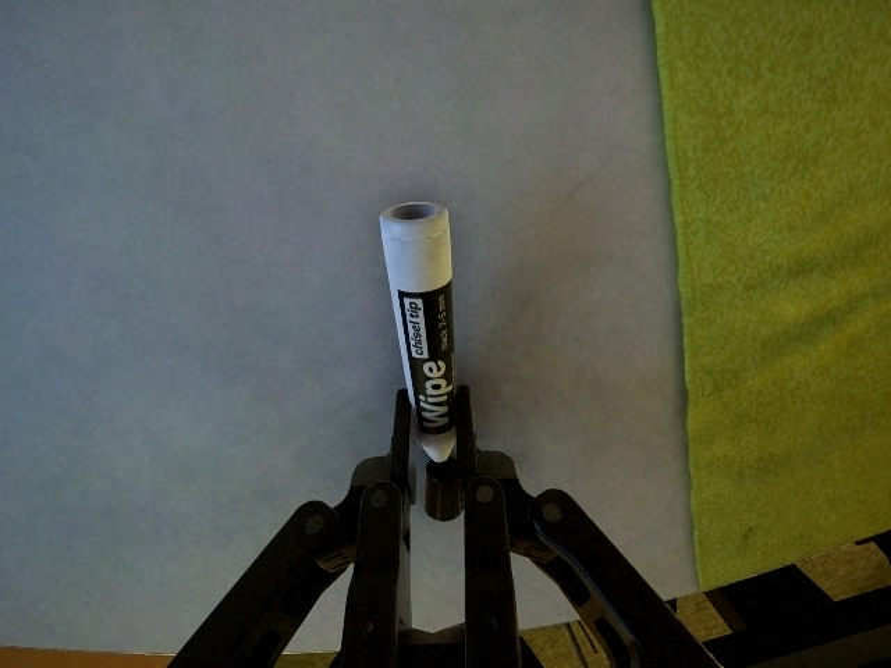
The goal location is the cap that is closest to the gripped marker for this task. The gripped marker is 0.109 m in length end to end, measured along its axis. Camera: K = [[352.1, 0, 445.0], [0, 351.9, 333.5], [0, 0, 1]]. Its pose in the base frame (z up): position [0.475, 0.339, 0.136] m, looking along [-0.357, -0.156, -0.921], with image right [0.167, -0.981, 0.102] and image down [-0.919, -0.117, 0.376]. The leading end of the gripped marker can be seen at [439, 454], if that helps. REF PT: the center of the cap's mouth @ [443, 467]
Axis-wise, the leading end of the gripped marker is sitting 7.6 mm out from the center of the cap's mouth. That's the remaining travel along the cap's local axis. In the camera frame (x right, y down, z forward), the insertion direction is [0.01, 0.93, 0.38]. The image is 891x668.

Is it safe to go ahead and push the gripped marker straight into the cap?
No. Swing the gripped marker's back end 3.0° right and 15.0° farther from the camera, pivoting on its leading end. Shift the gripped marker 1.7 mm right. Then push it straight in.
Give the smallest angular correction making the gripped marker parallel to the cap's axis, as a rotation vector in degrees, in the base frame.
[-3, 14, -4]
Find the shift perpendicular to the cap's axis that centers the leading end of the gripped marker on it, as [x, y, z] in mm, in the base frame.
[0.3, -1.7, 0.2]
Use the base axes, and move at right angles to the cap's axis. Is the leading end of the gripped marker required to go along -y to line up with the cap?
yes
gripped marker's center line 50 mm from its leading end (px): [431, 373]
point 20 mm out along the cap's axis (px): [443, 431]
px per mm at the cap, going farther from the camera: 1.6
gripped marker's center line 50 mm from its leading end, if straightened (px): [438, 353]
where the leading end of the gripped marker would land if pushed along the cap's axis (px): [439, 467]
